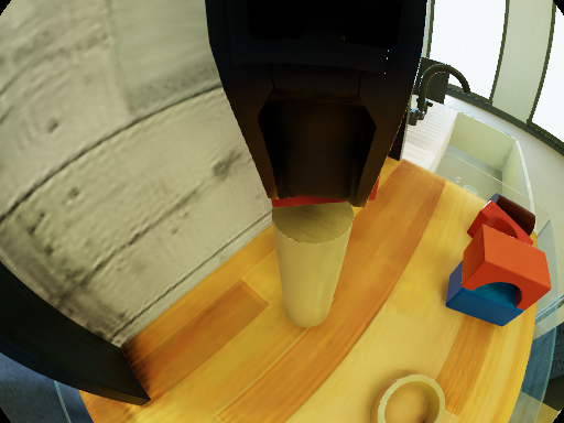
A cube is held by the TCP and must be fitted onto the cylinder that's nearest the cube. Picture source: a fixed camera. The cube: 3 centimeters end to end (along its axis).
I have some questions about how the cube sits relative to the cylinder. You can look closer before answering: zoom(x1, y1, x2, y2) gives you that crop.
zoom(250, 130, 430, 310)
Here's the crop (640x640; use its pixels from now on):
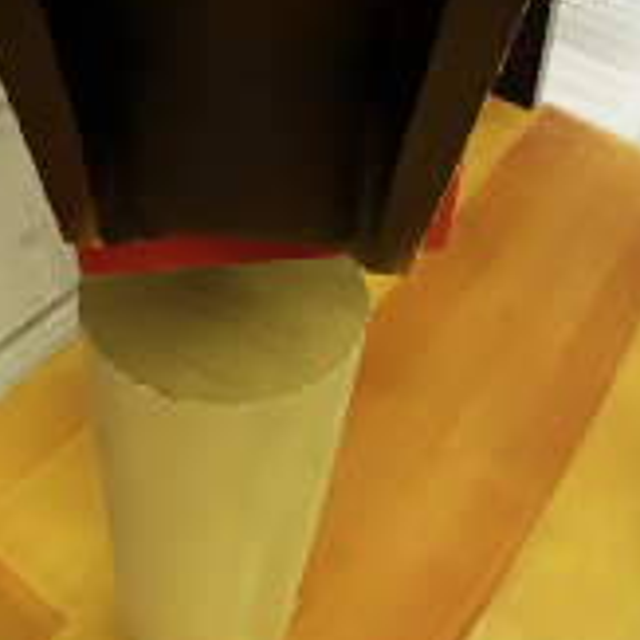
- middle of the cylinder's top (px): (223, 287)
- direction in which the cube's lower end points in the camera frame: [0.10, 0.69, 0.71]
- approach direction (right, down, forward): [0.06, 0.71, 0.71]
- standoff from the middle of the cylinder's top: 14 mm
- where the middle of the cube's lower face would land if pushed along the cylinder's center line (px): (239, 265)
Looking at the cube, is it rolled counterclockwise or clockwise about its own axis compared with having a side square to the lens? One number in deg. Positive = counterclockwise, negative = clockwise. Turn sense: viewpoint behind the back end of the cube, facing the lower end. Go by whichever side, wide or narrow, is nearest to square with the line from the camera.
7
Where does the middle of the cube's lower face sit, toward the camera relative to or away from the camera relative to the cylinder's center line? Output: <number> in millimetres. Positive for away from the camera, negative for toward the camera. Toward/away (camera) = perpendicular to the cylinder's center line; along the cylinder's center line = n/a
3
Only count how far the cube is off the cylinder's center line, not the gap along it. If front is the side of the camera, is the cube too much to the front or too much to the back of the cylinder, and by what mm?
Too much to the back, 3 mm.
